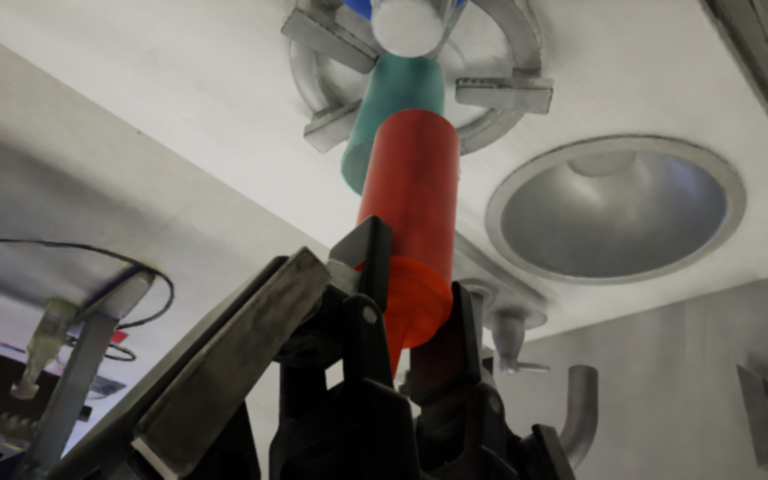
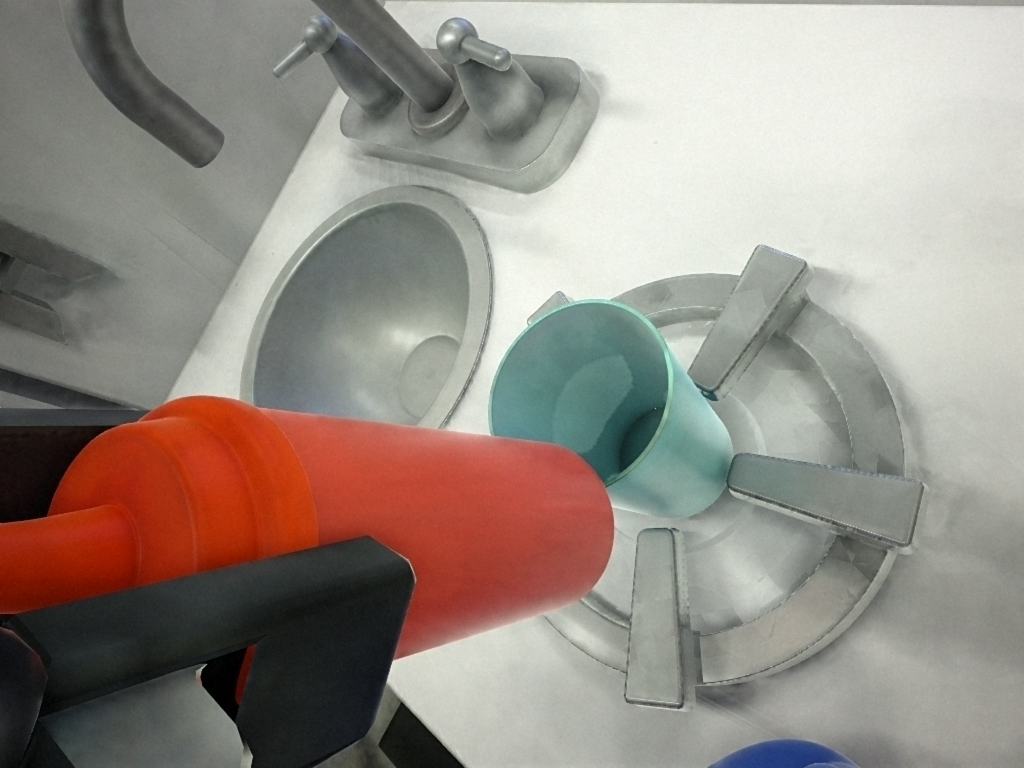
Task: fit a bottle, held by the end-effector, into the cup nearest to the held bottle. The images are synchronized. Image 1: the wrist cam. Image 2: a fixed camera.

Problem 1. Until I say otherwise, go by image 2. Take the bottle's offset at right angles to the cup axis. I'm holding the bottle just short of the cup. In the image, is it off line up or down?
down

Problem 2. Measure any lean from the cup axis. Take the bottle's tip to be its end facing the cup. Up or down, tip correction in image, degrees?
Down 9°

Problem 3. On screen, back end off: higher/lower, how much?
Lower, 9°

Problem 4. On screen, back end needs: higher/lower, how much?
Higher, 9°

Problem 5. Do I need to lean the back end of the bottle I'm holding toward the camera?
No.

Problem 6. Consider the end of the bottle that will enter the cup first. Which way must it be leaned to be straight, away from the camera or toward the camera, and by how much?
Toward the camera, 8°

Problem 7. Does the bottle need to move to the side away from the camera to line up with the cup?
Yes
